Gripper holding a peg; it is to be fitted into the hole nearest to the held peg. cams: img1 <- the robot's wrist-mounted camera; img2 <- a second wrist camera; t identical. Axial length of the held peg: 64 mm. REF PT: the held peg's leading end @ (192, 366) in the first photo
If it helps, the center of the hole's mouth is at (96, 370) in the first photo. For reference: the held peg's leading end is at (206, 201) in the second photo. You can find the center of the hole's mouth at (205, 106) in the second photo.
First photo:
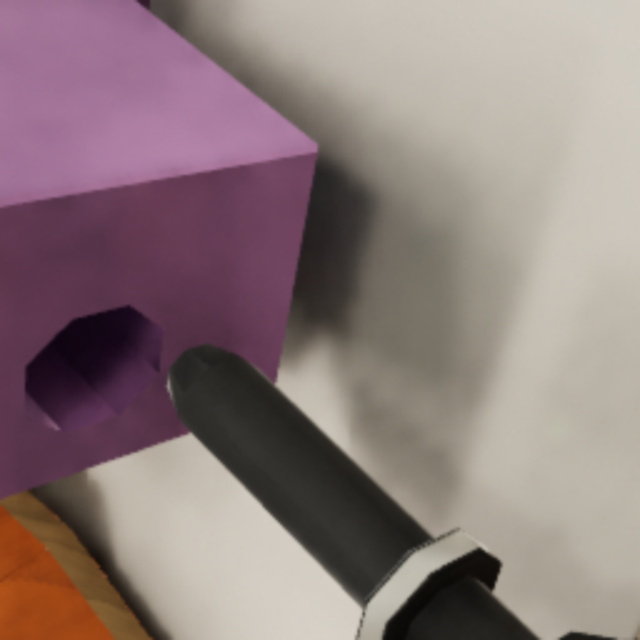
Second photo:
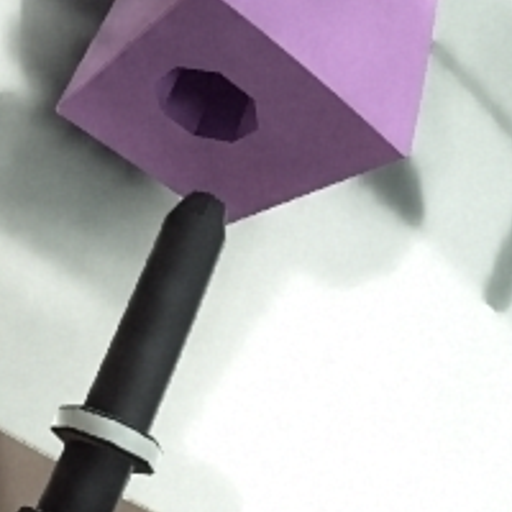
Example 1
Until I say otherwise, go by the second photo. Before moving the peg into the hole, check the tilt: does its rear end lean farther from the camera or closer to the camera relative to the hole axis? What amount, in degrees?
0°
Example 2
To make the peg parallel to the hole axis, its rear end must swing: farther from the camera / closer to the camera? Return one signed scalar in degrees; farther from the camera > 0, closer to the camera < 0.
0
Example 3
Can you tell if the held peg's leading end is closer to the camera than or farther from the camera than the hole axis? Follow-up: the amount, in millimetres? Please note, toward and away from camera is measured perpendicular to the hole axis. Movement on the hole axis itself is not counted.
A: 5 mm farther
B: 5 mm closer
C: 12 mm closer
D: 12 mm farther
A
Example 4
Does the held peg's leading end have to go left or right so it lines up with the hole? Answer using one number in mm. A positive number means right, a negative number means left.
-4
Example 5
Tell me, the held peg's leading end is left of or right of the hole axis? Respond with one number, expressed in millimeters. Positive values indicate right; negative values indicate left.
+4
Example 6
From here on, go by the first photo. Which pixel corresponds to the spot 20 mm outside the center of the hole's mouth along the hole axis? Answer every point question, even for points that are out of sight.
(230, 509)
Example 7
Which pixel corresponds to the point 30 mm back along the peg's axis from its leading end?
(425, 598)
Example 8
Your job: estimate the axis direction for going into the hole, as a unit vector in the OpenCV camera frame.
[-0.72, -0.56, 0.41]
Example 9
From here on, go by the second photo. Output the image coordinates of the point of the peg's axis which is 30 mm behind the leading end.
(108, 436)
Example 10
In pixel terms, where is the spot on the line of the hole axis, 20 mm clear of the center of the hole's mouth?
(146, 246)
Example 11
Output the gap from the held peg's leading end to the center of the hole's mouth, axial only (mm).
9 mm
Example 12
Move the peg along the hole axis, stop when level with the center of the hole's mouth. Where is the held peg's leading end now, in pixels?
(230, 142)
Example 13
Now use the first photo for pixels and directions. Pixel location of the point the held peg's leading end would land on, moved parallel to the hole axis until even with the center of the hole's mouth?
(130, 306)
